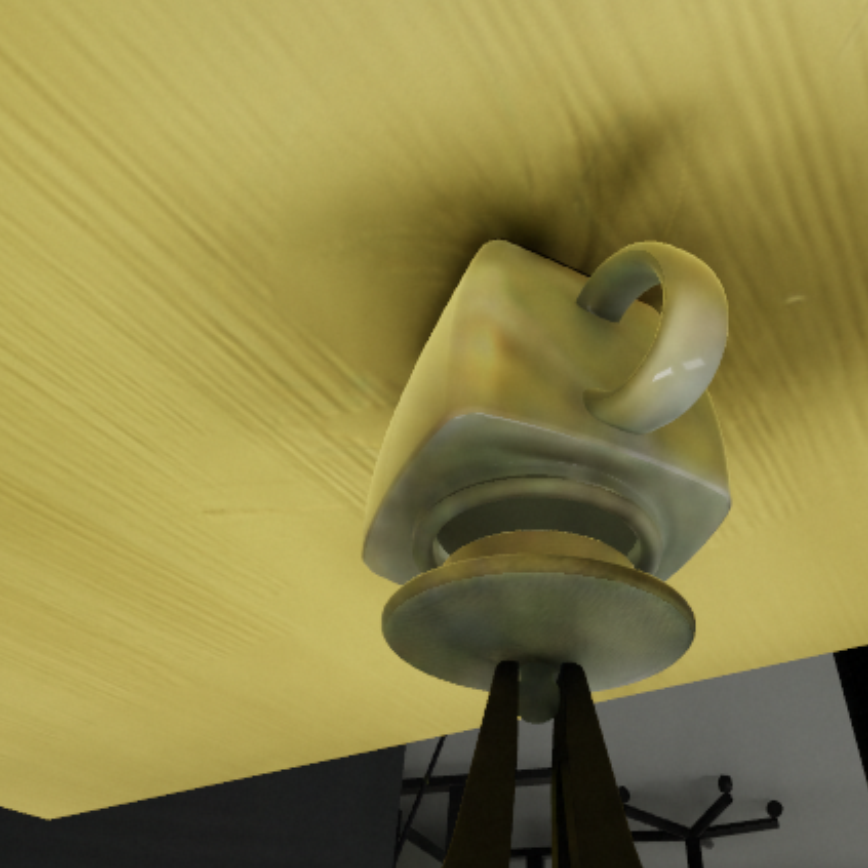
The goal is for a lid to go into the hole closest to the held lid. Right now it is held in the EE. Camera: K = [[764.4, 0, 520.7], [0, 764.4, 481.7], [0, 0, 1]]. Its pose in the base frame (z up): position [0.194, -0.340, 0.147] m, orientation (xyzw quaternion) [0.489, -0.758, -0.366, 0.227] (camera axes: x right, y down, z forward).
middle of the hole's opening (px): [535, 563]
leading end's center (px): [538, 579]
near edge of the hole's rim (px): [535, 498]
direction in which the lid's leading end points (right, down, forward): [0.02, -0.82, 0.57]
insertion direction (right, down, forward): [0.01, -0.78, 0.63]
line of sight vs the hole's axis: 57 degrees
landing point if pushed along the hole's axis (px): [538, 558]
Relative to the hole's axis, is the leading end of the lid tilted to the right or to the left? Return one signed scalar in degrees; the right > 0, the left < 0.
1
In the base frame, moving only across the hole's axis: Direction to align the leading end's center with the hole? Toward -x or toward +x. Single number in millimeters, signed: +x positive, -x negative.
-1.4
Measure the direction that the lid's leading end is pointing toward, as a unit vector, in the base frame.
[0.06, -0.04, -1.00]
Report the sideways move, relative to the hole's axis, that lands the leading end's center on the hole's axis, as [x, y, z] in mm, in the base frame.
[-1.4, 1.1, 0.0]
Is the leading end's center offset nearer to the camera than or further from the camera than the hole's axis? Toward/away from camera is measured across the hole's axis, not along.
nearer
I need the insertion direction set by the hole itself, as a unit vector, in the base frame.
[0.00, 0.00, -1.00]
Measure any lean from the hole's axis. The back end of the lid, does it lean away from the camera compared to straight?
Yes
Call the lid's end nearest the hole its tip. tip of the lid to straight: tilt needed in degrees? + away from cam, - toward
+4°
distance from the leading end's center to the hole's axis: 1.8 mm
